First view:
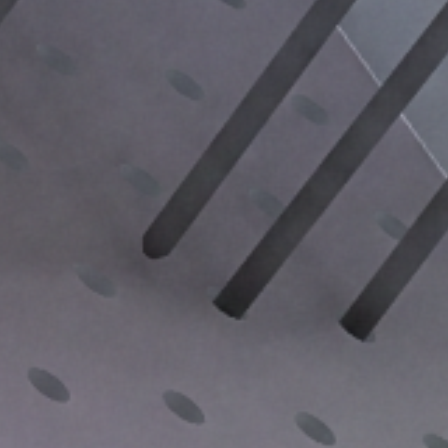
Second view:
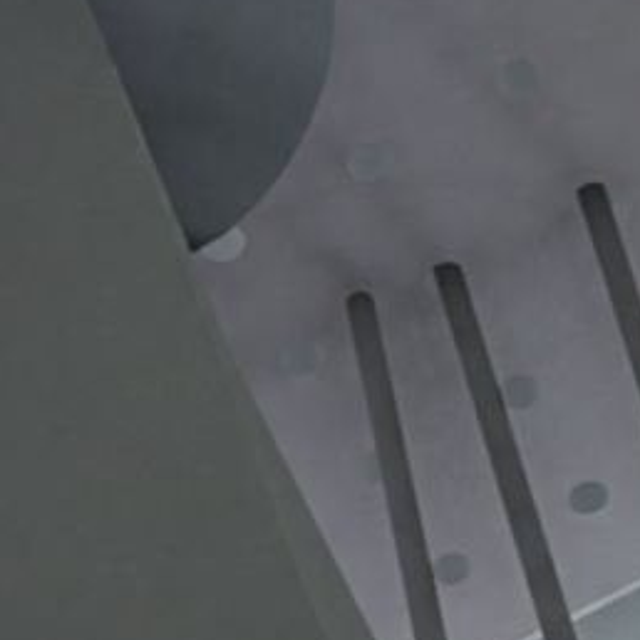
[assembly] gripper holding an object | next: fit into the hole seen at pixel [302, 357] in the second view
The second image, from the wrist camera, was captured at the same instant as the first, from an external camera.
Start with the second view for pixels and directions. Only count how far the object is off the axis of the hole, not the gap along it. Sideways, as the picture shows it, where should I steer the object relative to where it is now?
Further left
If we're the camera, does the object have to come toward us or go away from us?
away from us
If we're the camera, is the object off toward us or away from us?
toward us
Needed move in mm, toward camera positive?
-4 mm
